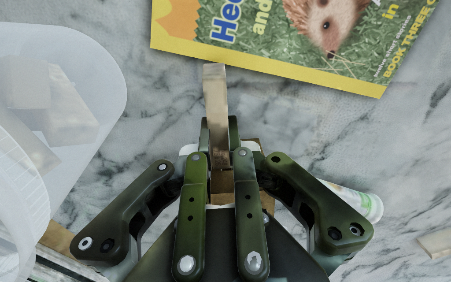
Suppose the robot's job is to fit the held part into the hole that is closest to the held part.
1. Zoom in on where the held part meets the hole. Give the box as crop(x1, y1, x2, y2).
crop(130, 40, 320, 230)
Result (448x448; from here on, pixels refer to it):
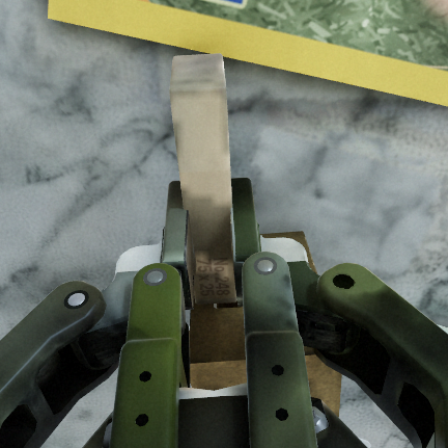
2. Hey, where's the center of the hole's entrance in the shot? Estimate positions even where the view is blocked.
(235, 284)
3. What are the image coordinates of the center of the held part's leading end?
(215, 279)
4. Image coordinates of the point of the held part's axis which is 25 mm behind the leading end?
(210, 222)
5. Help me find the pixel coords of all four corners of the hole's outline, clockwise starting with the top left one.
(212, 264), (253, 261), (260, 305), (213, 309)
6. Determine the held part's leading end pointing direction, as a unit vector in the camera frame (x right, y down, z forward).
[0.05, 0.78, 0.62]
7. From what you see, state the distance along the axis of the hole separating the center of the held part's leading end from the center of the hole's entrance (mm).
2.6
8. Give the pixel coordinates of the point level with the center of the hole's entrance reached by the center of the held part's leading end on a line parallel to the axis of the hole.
(215, 284)
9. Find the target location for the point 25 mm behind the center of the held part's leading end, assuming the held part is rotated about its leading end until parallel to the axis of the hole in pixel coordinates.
(209, 217)
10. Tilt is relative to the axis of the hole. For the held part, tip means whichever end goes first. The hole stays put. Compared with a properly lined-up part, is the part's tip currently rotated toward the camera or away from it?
The tip is rotated 8° away from the camera.
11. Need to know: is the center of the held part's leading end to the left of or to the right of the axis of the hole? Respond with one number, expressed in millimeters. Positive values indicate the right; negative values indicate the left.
-6.9
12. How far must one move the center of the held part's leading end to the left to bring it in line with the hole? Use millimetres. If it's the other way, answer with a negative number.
-6.9
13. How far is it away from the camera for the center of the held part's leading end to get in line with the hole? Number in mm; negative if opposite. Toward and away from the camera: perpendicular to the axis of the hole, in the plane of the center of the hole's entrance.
-0.5
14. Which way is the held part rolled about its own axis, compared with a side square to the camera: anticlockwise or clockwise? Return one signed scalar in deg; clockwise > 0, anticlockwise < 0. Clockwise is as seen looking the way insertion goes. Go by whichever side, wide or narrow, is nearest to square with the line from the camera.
2
